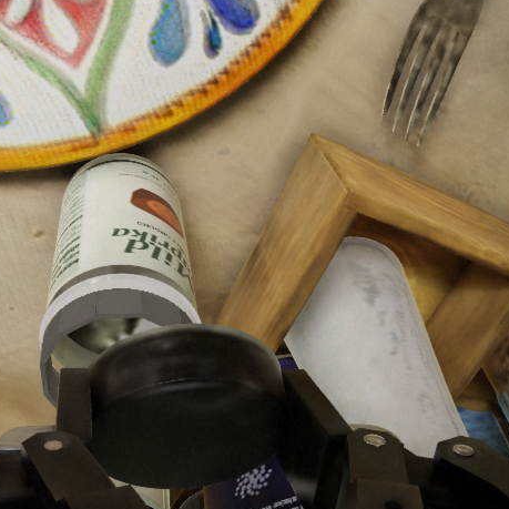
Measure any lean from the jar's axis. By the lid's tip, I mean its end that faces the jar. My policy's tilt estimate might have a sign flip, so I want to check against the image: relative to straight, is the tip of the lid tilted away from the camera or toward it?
The tip is tilted toward the camera.
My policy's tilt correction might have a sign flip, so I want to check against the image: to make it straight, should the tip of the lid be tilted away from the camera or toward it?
The tip should be tilted away from the camera.
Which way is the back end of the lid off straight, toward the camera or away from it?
Away from the camera, by 11.8°.
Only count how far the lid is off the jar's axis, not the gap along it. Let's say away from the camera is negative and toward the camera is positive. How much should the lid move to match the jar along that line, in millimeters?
-6.5 mm
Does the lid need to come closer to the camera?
No.
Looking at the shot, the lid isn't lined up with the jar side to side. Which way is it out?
Right
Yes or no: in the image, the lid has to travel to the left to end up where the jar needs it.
Yes
